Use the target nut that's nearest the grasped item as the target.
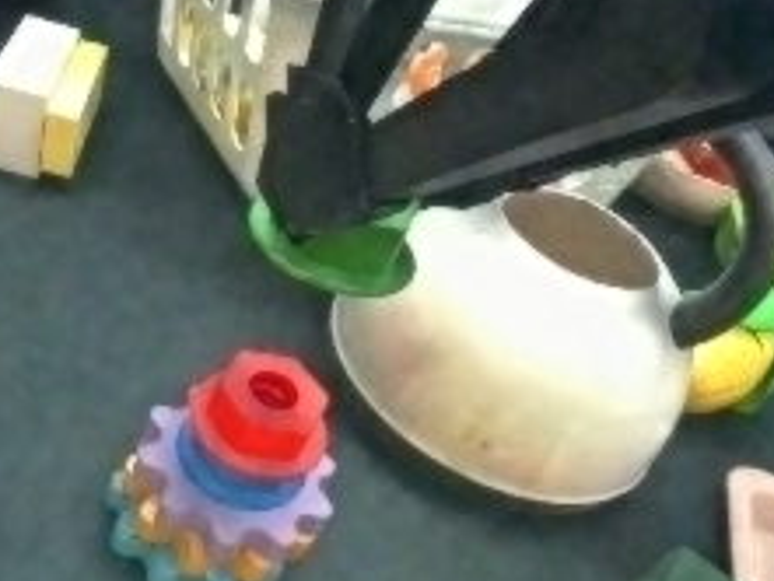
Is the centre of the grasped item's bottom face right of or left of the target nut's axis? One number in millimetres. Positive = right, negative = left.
-1.4
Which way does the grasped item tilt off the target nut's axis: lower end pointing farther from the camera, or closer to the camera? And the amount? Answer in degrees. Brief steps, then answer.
Lower end at (330, 246)
10 mm back along its center line: (349, 202)
If it were straight, that would be at (349, 202)
The difference has a component of 0.8 px farther from the camera
At about 2.46 px/mm, that's 0.8 / 2.46 = 0.3 mm
Its back end leans asin(0.3 / 10) = 2° that way, so its lower end points closer to the camera
Final answer: Closer, 2°
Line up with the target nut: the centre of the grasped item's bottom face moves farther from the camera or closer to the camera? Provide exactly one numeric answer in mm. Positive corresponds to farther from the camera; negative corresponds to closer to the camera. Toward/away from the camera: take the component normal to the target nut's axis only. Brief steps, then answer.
Lower end at (330, 246), target nut at (274, 388)
Gap along the axis ≈ 39.0 mm
Pushed straight on, it lands at (270, 383)
Its miss has a component of 2.9 px farther from the camera
Scale that way ≈ 2.81 px/mm
Offset = 2.9 / 2.81 = 1.0 mm
Final answer: -1.0
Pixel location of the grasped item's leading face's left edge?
(250, 212)
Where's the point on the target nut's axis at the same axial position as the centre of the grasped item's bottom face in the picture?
(335, 251)
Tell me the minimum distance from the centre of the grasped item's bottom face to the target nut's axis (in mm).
1.8 mm
